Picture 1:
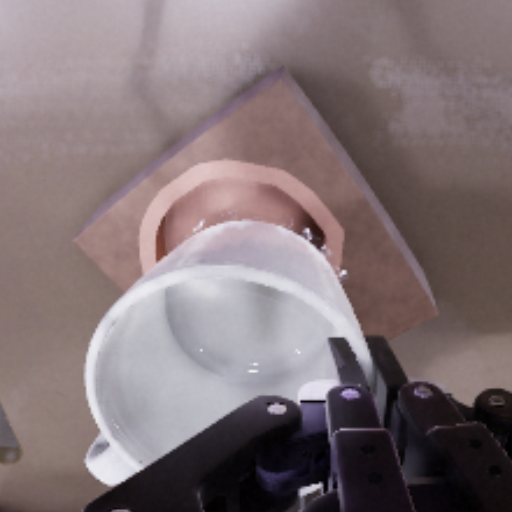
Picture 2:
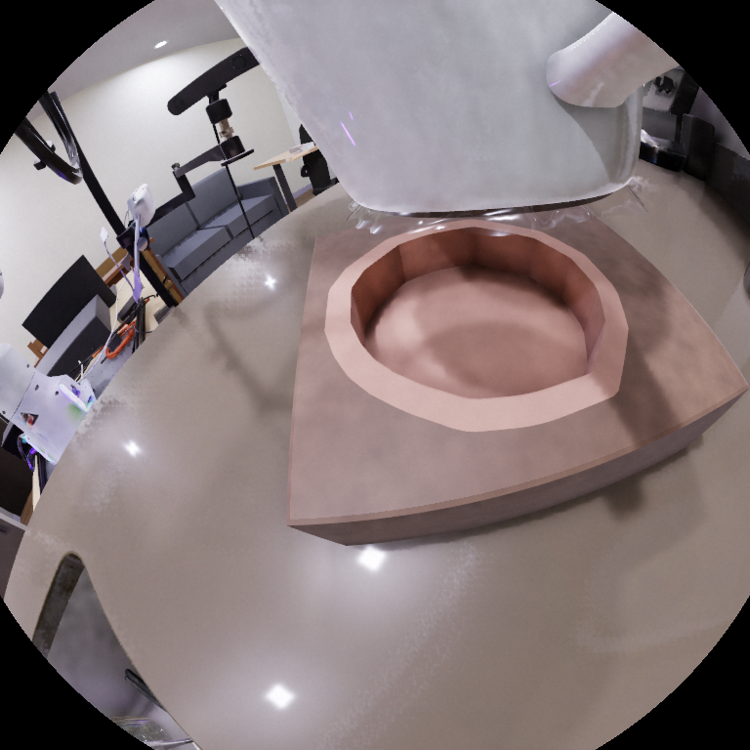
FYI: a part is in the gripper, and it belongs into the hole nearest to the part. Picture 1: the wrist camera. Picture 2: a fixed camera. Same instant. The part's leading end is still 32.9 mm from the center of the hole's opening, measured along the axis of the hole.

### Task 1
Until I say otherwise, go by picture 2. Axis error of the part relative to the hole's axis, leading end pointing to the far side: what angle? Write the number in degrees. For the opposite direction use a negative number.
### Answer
-2

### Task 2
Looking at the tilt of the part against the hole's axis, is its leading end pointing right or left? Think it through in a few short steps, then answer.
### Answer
Leading end at [492, 173]
30 mm back along its center line: [464, 66]
If it were straight, that would be at [481, 64]
The difference has a component of 17.4 px left
At about 4.28 px/mm, that's 17.4 / 4.28 = 4.1 mm
Its back end leans asin(4.1 / 30) = 8° that way, so its leading end points right
=> Right

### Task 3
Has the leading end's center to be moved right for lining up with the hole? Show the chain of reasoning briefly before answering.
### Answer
Leading end at [492, 173], hole at [480, 285]
Gap along the axis ≈ 32.9 mm
Pushed straight in, it lands at [492, 272]
Its miss has a component of 11.6 px right
Scale that way ≈ 3.15 px/mm
Offset = 11.6 / 3.15 = 3.7 mm
=> No

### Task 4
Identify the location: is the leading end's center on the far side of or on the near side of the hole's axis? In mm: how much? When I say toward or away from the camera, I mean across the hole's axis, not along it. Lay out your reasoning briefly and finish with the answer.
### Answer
Picture 2: leading end at [492, 173], hole at [480, 285]
Picture 1: leading end at [251, 303], hole at [239, 260]
Let g be the gap along the axis, d the offset away from picture 2's camera, and s the offset to the right in picture 2
s ≈ 3.7 mm
In picture 2 it looks 30.8 mm out along the axis: 0.8 g + 0.59 d - 0.01 s = 30.8
In picture 1 it looks 8.3 mm across the axis (right is positive): 0.9 d + 0.44 s = 8.3
Solving: g = 33.1 mm, d = 7.4 mm
=> 7.4 mm to the far side

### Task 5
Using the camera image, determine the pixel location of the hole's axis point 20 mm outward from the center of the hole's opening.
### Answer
[480, 226]

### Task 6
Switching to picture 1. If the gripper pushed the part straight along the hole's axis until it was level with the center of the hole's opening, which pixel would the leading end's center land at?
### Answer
[257, 264]
